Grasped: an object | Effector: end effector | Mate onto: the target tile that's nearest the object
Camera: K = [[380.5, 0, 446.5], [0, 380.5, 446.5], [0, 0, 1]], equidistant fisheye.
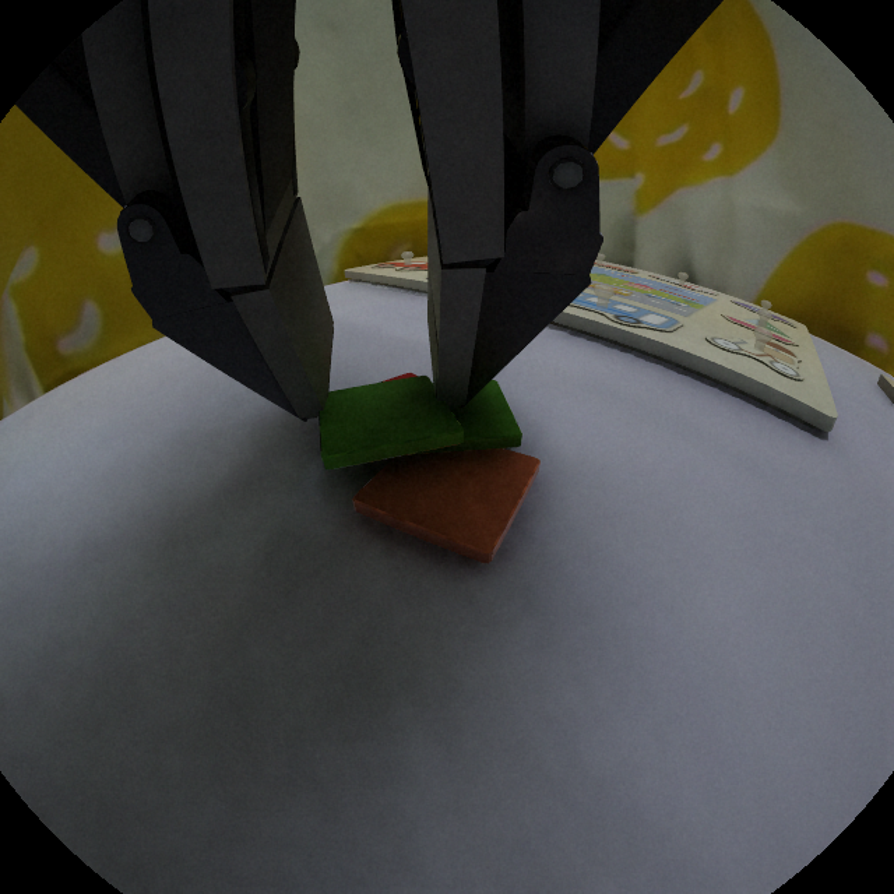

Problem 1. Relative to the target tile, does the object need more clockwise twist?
Yes.
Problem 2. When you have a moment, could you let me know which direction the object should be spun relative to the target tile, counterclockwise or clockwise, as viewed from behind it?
Clockwise
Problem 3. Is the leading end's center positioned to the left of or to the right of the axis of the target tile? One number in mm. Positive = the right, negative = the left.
-14.2
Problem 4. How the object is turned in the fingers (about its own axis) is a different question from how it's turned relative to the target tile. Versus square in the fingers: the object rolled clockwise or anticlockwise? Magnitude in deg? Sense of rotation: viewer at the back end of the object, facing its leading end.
anticlockwise, 12°
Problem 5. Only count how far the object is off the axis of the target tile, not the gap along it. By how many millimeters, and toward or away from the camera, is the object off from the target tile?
5.2 mm toward the camera.
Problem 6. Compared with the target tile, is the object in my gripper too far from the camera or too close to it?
It's too close to the camera.
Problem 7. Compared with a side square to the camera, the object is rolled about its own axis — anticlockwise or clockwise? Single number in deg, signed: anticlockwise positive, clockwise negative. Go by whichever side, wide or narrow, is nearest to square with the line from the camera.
6
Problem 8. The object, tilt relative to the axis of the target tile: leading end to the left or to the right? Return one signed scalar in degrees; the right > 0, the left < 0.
0
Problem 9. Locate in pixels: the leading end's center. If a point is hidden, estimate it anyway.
[383, 421]
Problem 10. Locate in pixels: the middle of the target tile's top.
[450, 406]
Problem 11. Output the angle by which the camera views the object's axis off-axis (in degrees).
59°
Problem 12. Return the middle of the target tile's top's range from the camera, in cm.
8.2 cm
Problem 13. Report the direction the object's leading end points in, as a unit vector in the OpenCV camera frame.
[0.02, 0.82, 0.58]
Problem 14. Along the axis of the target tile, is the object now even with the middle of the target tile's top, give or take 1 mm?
yes
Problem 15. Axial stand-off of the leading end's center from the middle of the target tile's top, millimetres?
0.3 mm
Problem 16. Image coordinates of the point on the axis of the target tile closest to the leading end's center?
[450, 405]
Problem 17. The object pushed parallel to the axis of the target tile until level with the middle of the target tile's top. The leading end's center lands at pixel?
[383, 423]
